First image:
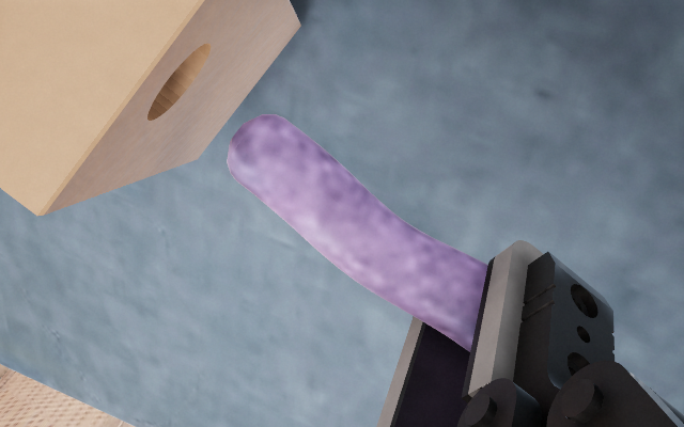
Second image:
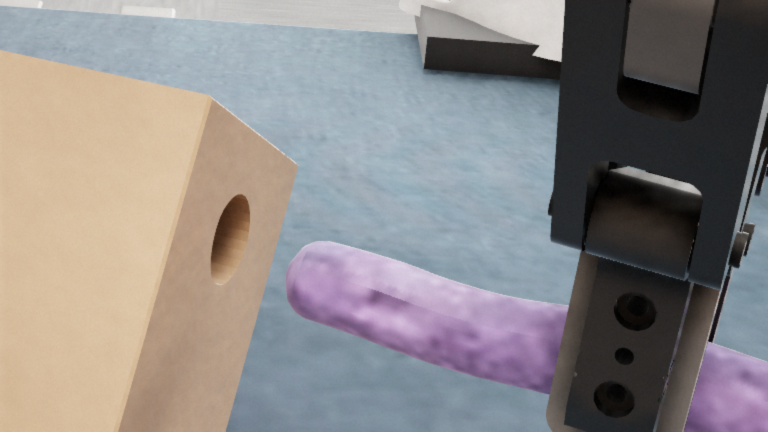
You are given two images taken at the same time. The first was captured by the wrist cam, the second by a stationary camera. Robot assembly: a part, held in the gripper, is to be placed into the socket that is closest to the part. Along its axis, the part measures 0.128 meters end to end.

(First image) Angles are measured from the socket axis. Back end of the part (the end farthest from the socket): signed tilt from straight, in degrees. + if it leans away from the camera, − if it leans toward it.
4°
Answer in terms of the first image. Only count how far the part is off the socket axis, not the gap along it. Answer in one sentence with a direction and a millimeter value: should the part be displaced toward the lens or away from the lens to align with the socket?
It should be displaced 2.9 mm toward the lens.
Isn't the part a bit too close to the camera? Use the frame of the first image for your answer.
No
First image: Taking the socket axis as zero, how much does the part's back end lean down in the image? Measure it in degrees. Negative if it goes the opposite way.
1
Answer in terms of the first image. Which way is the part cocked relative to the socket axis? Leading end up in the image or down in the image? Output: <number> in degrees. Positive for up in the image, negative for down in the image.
1
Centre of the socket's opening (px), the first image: [179, 82]
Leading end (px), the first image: [238, 129]
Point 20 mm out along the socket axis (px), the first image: [268, 153]
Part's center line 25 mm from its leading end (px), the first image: [340, 214]
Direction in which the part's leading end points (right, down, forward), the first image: [-0.76, -0.63, -0.18]
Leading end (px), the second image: [290, 270]
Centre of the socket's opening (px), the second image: [230, 240]
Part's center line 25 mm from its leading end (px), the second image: [417, 311]
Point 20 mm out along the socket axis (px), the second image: [332, 264]
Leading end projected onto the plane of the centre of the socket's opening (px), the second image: [225, 254]
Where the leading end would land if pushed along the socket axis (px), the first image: [182, 85]
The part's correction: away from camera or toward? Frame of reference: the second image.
Away from the camera.
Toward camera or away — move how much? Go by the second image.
0.7 mm away from the camera.
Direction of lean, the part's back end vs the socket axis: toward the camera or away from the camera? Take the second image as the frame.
Toward
